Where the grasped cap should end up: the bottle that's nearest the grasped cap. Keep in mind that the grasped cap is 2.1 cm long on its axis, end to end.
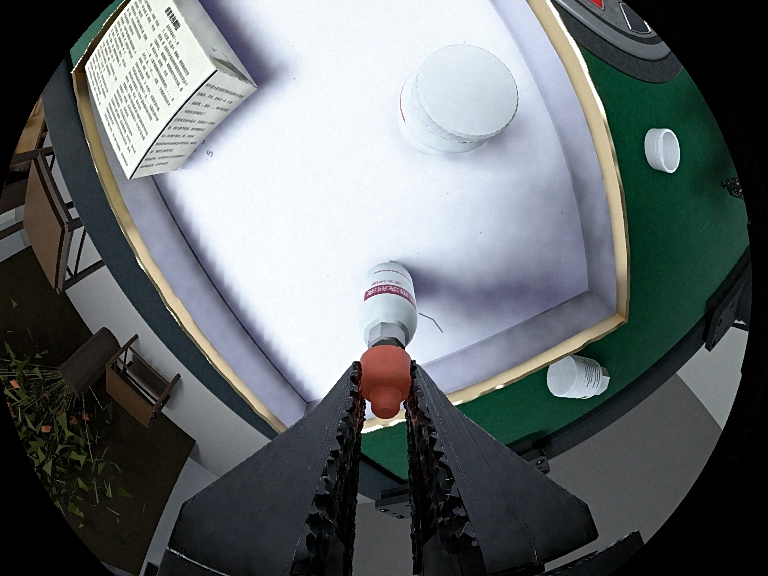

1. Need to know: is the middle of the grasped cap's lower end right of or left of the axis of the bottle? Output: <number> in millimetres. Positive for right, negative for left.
0
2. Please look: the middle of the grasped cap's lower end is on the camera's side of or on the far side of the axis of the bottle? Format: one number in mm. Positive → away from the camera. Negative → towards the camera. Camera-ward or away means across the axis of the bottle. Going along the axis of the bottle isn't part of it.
2
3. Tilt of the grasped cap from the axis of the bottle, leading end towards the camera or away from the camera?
Towards
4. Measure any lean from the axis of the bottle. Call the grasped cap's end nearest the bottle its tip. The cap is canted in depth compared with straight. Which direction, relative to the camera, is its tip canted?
Toward the camera
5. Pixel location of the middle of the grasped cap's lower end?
(385, 363)
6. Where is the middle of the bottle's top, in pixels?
(386, 351)
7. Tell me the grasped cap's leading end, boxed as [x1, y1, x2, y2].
[359, 344, 412, 380]
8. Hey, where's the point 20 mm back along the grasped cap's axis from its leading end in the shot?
(385, 410)
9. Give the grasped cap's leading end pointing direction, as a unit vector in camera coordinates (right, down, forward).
[0.01, -0.52, 0.85]
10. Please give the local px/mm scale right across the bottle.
2.8
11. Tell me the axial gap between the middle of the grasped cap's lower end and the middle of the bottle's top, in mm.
4 mm
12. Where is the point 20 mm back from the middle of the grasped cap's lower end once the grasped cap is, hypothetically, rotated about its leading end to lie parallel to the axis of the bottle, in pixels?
(385, 407)
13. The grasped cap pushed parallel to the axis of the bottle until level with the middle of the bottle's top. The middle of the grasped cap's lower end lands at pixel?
(385, 355)
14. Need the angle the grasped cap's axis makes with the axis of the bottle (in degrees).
6 deg
